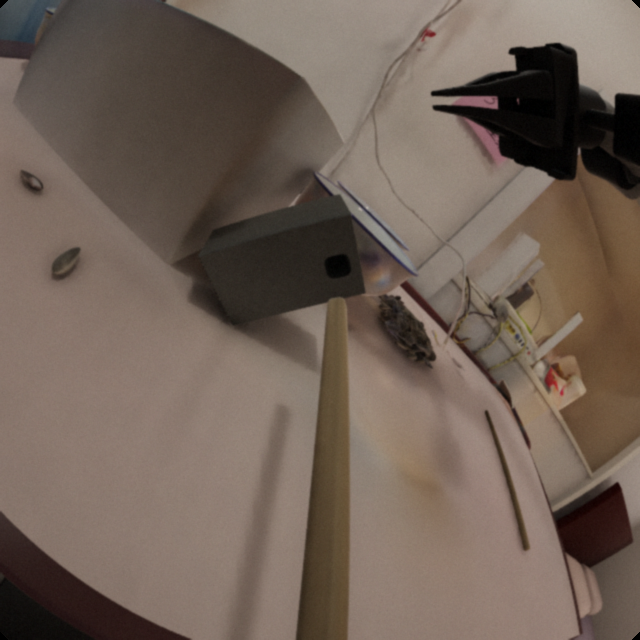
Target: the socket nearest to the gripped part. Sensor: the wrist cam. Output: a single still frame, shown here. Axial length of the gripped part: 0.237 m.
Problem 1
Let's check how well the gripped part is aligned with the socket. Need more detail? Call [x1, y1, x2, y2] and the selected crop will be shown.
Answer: [240, 200, 410, 370]
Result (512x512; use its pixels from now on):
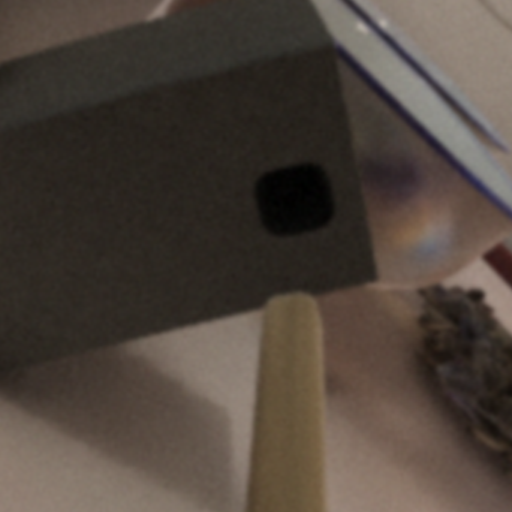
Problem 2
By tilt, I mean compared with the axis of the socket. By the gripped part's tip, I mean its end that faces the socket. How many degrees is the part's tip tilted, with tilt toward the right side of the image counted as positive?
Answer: 6°
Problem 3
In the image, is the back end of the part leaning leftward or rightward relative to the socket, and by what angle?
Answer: Leftward, 6°
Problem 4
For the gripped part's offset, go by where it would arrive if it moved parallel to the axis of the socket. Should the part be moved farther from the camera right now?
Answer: Yes
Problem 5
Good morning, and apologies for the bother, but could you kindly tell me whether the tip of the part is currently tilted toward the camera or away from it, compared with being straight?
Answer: Away
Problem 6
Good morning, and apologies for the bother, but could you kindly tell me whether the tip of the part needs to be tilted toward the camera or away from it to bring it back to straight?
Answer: Toward
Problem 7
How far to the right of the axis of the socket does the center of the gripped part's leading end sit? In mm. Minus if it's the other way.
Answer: -4
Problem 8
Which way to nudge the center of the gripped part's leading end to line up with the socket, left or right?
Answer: Right
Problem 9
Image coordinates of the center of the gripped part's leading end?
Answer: [292, 314]
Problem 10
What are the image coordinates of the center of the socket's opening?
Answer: [294, 200]
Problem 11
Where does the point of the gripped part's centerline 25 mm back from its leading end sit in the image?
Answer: [289, 428]
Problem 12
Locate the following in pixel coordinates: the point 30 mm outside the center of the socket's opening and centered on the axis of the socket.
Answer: [326, 312]
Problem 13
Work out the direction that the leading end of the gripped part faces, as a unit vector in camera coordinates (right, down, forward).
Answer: [0.06, -0.50, 0.86]
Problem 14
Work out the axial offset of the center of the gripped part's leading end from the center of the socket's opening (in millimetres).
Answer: 32 mm
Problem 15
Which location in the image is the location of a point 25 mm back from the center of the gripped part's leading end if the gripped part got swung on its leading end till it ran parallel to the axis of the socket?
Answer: [323, 455]
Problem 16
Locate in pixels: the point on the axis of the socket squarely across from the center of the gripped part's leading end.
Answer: [328, 322]
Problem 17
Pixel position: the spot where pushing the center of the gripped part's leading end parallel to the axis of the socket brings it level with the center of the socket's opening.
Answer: [265, 193]
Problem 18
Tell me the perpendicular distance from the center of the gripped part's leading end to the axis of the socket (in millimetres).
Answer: 5 mm
